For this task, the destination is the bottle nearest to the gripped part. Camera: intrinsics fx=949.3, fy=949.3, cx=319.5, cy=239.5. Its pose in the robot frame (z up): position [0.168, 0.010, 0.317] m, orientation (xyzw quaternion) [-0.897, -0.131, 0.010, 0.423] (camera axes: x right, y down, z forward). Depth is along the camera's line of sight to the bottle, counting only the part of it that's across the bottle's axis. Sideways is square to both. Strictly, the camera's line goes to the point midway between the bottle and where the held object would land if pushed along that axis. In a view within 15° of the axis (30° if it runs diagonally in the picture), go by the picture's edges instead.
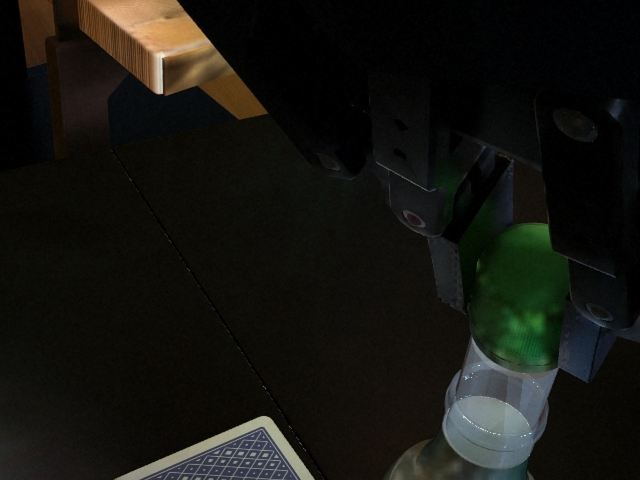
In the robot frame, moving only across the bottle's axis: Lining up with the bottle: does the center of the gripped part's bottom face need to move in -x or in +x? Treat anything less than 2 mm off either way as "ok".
ok

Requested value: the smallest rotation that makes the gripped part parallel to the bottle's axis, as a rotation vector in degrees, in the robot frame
[-13, 5, 0]

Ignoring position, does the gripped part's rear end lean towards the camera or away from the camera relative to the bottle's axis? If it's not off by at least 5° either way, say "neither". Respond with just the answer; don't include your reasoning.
towards

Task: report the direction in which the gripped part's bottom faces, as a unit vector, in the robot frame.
[0.08, 0.23, -0.97]

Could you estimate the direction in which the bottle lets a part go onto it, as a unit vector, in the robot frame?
[0.00, 0.00, -1.00]

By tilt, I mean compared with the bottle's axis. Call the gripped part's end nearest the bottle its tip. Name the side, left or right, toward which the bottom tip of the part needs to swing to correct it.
left
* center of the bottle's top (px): (516, 344)
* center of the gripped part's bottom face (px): (524, 325)
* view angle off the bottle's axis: 47°
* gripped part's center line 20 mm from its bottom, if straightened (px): (546, 259)
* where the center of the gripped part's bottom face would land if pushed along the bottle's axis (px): (519, 341)
